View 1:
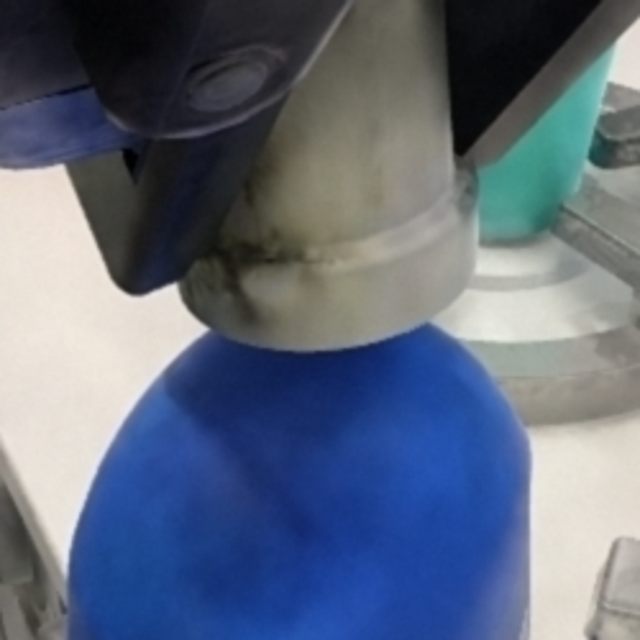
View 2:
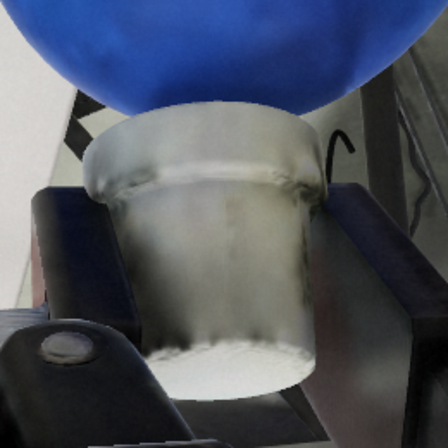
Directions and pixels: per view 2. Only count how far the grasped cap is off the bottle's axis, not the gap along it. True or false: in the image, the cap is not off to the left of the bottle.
False

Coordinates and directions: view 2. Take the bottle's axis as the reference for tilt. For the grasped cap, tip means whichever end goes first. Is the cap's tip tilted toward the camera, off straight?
Yes.

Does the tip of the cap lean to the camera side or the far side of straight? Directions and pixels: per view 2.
It leans to the camera side, by 5.1°.

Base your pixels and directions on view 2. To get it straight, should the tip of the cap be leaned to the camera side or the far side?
Lean it 5.1° to the far side.

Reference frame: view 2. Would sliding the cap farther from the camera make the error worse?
Yes

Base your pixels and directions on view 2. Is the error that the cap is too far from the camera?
Yes

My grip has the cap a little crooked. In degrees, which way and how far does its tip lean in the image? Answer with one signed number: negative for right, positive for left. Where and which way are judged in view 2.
2.4°

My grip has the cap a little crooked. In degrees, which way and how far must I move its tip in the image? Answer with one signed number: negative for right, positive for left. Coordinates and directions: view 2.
-2.4°

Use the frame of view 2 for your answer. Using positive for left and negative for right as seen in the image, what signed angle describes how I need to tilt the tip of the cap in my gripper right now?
-2.4°
